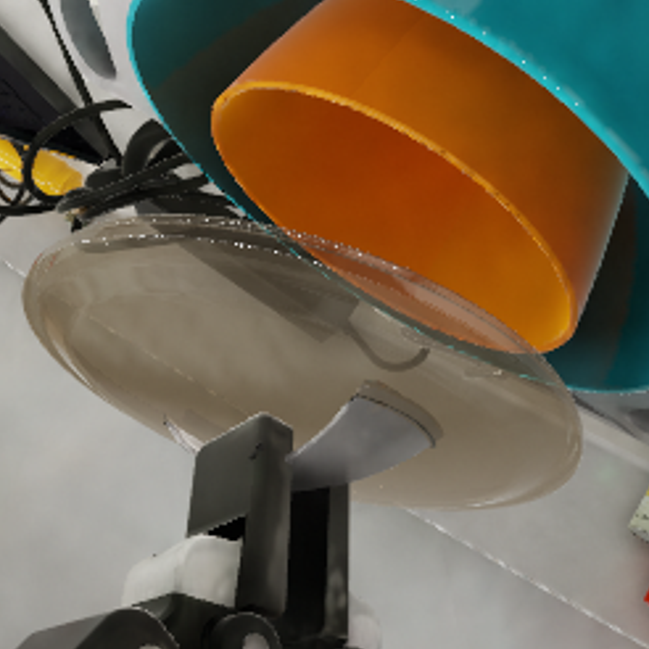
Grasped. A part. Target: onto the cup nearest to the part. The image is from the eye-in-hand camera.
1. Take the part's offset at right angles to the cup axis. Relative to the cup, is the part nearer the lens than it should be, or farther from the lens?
Farther

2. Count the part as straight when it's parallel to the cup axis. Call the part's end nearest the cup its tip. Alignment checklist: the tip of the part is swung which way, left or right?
left

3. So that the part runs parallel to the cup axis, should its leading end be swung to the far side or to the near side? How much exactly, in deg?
Near side, 15°

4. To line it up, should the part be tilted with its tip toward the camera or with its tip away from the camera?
Tilt it 15° with its tip toward the camera.
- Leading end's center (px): [296, 388]
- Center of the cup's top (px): [383, 234]
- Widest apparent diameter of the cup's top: 428 px
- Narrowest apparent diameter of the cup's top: 159 px
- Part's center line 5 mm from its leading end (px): [289, 411]
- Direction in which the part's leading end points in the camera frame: [0.28, -0.88, 0.39]
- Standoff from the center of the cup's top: 30.4 mm
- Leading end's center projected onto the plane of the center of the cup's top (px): [377, 266]
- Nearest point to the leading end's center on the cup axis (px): [293, 370]
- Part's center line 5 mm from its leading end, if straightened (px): [283, 409]
